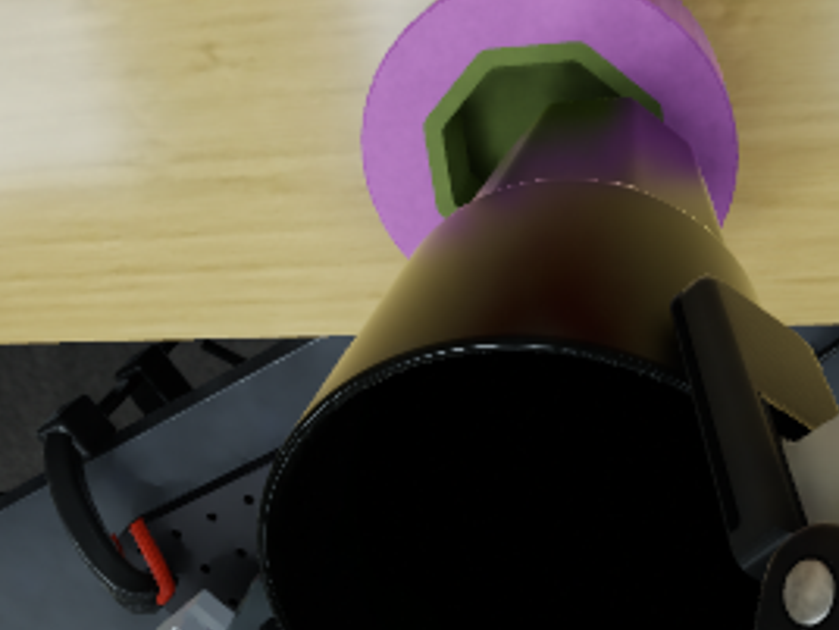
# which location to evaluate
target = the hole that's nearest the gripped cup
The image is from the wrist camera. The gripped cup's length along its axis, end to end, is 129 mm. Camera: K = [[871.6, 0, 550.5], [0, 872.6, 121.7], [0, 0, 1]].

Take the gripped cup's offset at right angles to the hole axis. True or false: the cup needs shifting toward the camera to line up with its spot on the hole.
True

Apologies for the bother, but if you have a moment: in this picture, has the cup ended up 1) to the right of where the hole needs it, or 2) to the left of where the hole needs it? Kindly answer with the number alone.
1

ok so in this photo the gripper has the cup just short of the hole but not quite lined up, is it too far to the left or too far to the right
too far to the right

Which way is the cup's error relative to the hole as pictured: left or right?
Right
